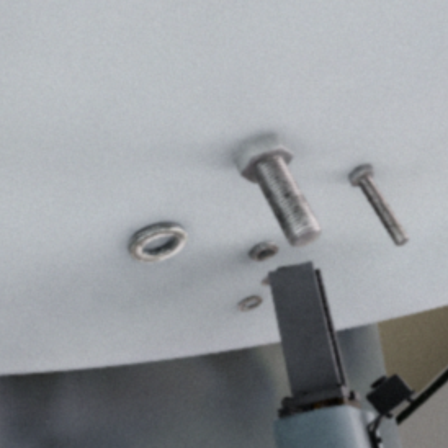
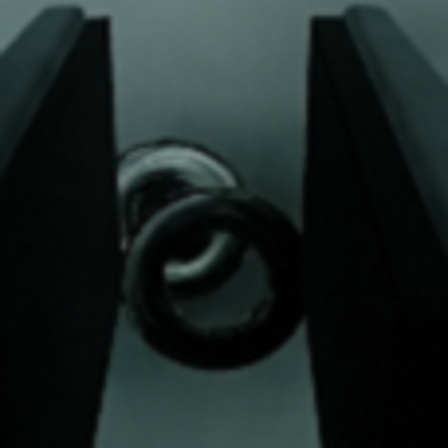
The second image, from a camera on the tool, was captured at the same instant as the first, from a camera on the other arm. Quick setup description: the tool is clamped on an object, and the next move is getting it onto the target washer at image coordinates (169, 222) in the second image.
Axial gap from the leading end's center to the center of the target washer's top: 14.5 mm
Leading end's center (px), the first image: [274, 276]
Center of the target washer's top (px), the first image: [265, 253]
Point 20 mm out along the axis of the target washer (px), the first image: [277, 277]
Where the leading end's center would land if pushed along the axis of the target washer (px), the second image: [239, 246]
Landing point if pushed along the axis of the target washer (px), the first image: [265, 259]
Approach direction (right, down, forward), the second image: [0.17, -0.25, 0.95]
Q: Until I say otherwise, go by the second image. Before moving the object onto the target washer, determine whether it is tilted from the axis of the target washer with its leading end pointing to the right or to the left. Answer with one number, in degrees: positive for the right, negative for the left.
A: -10
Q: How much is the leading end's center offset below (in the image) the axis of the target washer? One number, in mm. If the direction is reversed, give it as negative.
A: +2.6
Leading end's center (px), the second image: [215, 277]
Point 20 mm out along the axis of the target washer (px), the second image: [120, 262]
